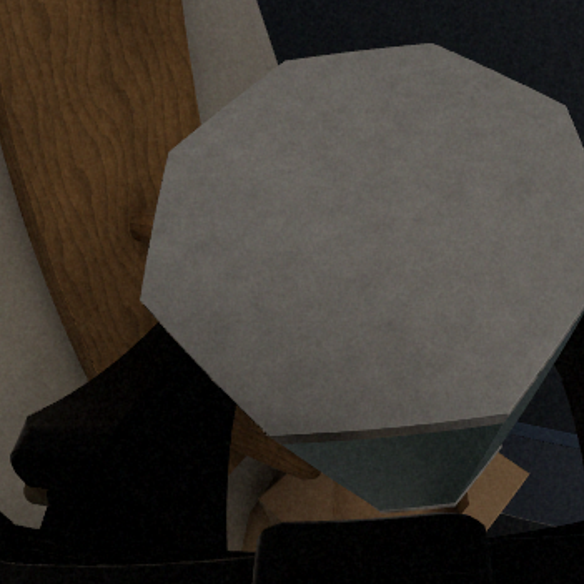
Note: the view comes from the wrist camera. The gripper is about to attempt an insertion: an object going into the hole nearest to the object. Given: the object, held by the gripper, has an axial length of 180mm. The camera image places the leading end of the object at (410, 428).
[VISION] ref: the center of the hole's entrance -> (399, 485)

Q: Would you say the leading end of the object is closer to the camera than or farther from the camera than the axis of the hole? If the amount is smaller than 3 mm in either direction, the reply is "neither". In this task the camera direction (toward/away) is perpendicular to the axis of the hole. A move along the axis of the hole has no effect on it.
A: neither

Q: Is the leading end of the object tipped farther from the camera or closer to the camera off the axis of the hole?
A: farther

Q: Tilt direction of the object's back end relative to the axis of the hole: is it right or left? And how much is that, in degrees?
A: left, 4 deg
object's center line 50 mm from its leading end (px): (405, 401)
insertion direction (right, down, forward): [-0.04, 0.74, 0.67]
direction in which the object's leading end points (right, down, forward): [0.08, 0.56, 0.82]
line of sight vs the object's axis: 12 deg

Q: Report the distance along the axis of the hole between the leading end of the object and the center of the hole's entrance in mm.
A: Can't tell exactly from this far: about 51 to 85 mm. A closer look would settle it.
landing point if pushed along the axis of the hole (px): (400, 485)
